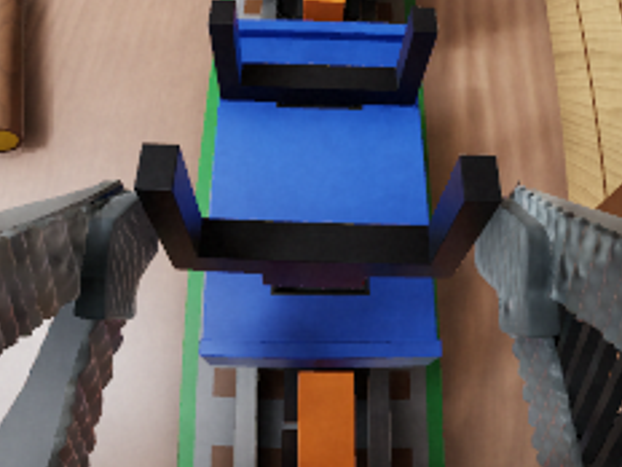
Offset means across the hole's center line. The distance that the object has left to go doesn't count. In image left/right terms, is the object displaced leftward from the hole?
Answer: Yes
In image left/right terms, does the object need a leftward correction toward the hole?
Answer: No
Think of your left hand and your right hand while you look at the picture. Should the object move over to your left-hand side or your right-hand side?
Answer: It should move over to the right-hand side.
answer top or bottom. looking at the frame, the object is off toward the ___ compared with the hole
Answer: bottom
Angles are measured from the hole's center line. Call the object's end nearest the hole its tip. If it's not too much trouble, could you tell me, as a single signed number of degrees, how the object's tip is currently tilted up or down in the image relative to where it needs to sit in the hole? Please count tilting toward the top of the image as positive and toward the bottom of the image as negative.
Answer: -4°
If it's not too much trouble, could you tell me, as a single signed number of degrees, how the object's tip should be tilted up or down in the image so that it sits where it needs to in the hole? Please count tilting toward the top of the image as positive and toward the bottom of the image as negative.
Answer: +4°
